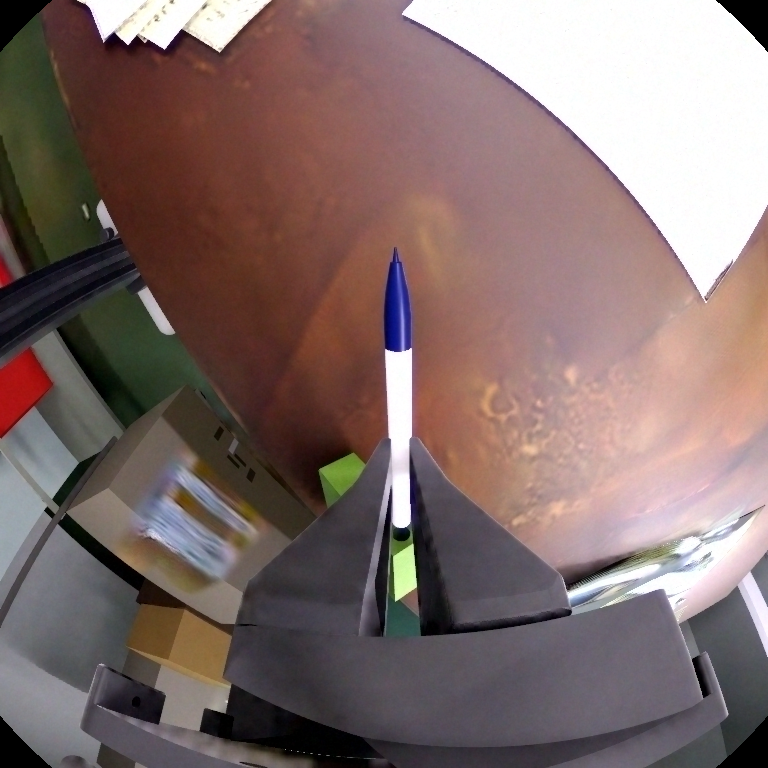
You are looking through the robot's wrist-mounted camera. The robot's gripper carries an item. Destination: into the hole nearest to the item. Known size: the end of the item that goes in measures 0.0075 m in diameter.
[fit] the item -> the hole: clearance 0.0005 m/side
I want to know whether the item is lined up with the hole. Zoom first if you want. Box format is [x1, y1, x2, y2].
[360, 480, 460, 580]
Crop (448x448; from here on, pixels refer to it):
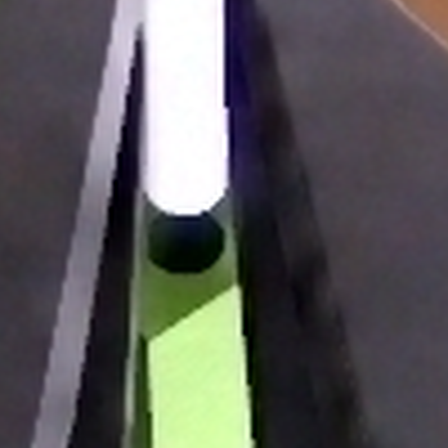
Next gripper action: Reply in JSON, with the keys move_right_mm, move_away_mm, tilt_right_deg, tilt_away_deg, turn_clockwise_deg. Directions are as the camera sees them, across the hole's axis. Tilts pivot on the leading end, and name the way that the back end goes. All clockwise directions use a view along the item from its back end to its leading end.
{"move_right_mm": -0.1, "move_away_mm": 3.1, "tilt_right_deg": 0, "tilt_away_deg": -1, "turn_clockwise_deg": 0}
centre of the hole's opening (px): (184, 241)
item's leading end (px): (184, 182)
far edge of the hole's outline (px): (184, 207)
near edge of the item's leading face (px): (185, 214)
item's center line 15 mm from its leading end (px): (183, 80)
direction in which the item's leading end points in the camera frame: [0.04, 0.86, 0.51]
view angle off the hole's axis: 33.4°
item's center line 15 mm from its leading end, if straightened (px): (183, 83)
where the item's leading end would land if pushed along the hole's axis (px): (185, 265)
